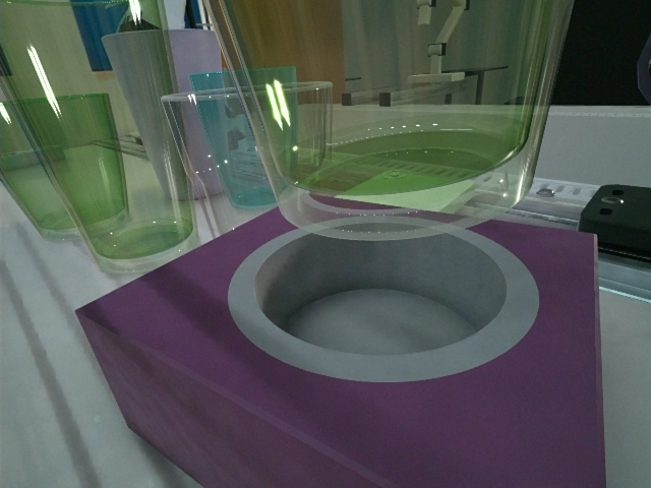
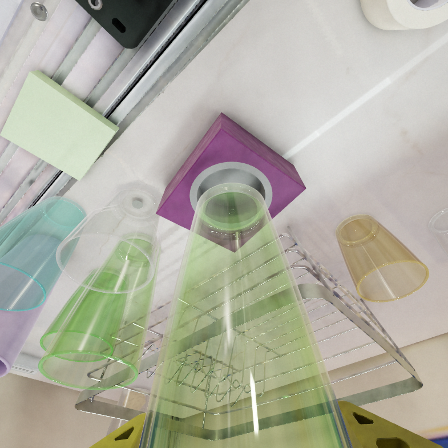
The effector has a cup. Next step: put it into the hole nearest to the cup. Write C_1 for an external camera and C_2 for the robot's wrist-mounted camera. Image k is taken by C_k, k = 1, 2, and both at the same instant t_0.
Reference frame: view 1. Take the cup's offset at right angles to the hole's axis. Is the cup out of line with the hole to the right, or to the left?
right
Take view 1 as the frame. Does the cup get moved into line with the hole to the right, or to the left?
left
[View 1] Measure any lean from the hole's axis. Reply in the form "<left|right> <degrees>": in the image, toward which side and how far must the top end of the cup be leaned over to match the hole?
right 5
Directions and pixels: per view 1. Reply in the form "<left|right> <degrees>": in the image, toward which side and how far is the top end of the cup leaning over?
left 5
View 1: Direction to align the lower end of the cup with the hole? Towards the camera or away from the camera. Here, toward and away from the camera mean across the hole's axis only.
Towards
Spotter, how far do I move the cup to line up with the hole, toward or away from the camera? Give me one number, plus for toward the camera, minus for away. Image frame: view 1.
+2.0 mm
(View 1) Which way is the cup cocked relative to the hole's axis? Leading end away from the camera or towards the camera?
Away
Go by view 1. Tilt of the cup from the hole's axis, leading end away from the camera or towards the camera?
Away
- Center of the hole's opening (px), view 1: [374, 269]
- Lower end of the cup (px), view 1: [396, 187]
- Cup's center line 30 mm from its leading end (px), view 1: [386, 56]
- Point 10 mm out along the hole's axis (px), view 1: [373, 237]
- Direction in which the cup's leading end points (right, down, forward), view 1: [0.16, 0.88, 0.45]
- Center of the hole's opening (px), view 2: [231, 198]
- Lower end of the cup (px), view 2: [231, 208]
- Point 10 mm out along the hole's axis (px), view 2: [231, 204]
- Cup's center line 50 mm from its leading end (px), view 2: [234, 259]
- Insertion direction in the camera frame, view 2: [-0.03, -0.52, 0.85]
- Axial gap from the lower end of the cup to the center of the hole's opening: 23.1 mm
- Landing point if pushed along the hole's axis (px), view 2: [230, 193]
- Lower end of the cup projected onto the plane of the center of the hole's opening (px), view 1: [395, 266]
